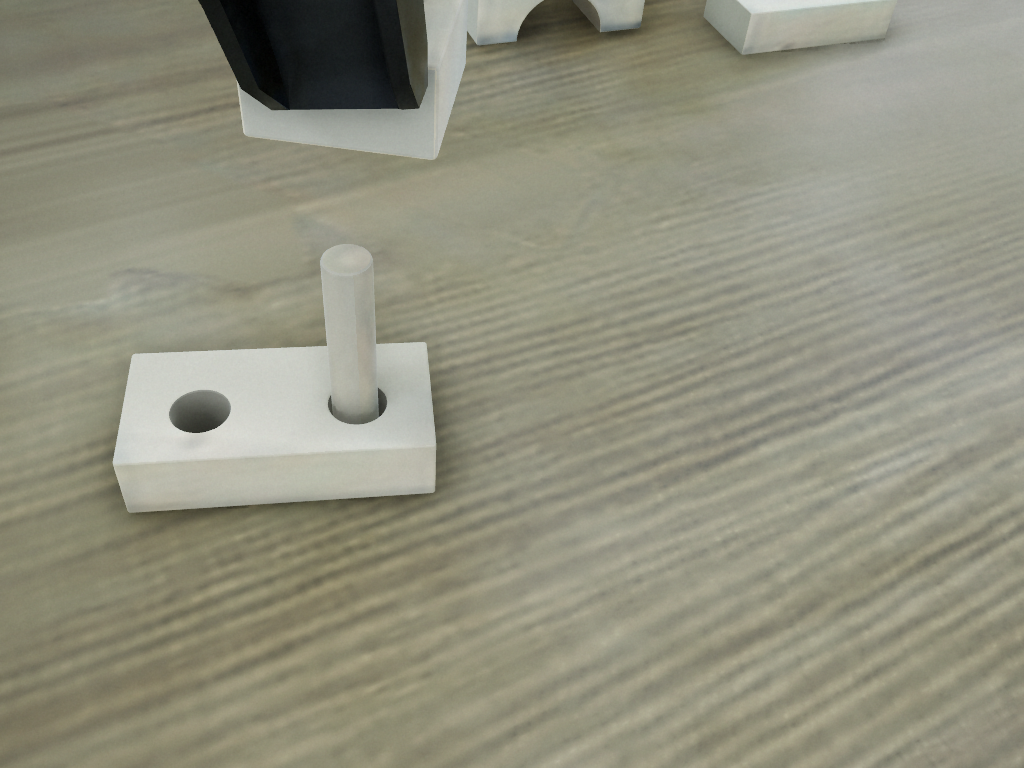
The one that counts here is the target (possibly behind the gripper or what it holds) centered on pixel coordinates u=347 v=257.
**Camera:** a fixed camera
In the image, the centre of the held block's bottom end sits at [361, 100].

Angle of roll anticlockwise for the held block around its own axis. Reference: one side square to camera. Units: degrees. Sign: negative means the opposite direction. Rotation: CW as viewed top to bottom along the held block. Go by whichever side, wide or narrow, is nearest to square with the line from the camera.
-14
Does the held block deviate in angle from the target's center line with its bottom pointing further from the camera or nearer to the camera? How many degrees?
0°
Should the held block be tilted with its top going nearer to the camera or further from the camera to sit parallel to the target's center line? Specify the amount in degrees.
0°
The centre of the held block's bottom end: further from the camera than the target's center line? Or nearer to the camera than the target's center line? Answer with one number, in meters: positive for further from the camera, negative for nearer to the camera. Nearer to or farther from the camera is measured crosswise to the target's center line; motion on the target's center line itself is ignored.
0.003
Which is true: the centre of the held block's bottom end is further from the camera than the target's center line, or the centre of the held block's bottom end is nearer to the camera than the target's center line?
Further
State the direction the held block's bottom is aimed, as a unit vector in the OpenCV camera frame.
[-0.07, 0.71, 0.70]
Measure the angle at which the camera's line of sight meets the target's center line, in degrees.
52
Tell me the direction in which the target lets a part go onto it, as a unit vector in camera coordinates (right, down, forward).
[-0.07, 0.71, 0.70]
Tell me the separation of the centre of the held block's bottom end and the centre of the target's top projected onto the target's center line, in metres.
0.029
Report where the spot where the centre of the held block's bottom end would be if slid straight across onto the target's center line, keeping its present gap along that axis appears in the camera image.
[338, 110]
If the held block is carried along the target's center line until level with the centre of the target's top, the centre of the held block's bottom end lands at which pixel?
[367, 246]
